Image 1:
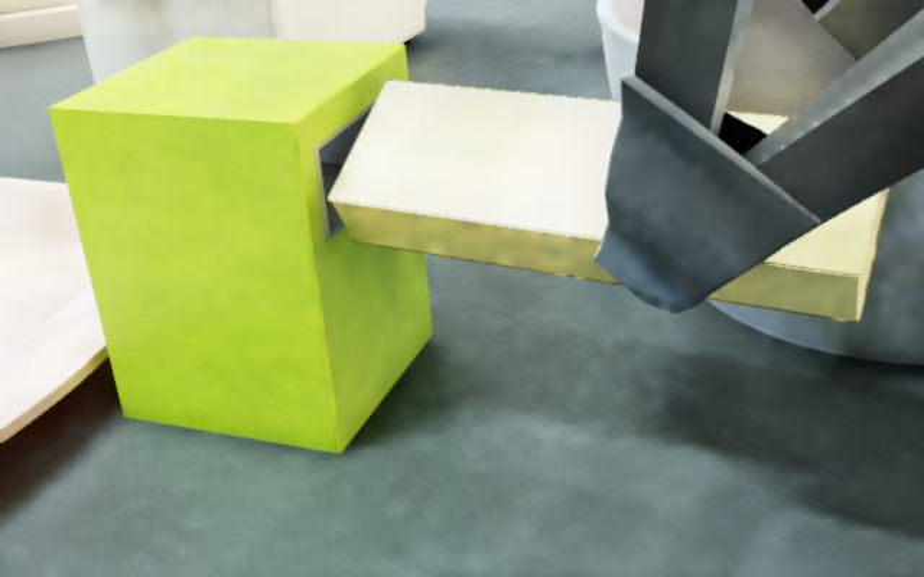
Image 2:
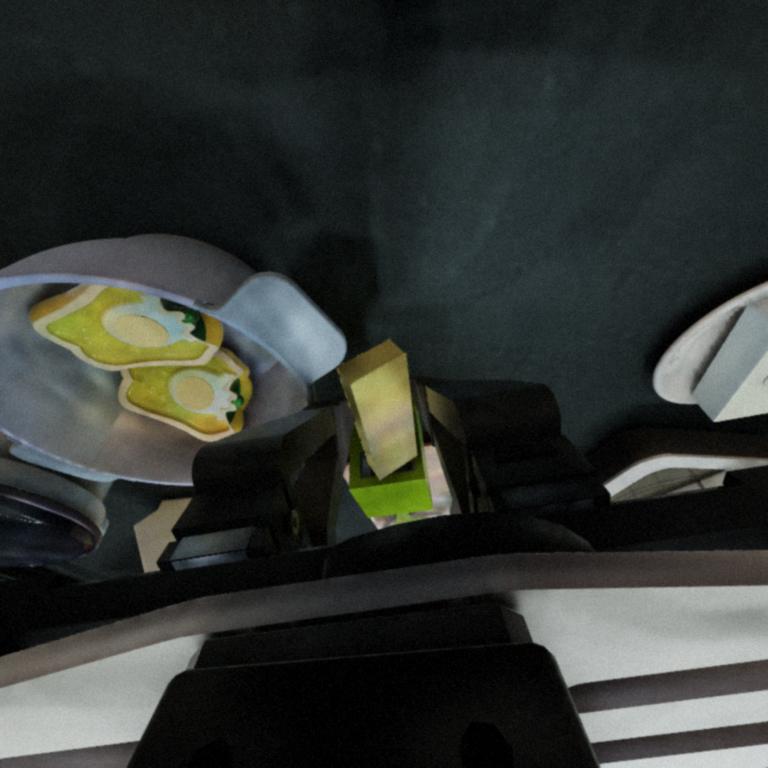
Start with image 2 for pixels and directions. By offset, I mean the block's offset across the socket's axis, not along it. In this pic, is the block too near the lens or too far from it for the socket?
Too near
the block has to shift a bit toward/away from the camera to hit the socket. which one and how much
away, 3.0 mm
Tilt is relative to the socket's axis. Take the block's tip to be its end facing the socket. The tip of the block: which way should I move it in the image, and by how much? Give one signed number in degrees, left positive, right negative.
-5°
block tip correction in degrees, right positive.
5
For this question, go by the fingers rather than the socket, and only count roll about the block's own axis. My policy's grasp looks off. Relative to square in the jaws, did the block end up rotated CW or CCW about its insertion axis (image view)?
CCW
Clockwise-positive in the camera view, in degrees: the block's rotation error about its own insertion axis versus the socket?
-30°
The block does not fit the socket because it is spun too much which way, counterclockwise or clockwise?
counterclockwise
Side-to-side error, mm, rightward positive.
3.4 mm
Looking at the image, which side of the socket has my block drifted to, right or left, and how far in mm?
Right, 3.4 mm
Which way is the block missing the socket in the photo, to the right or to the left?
It's missing it to the right.
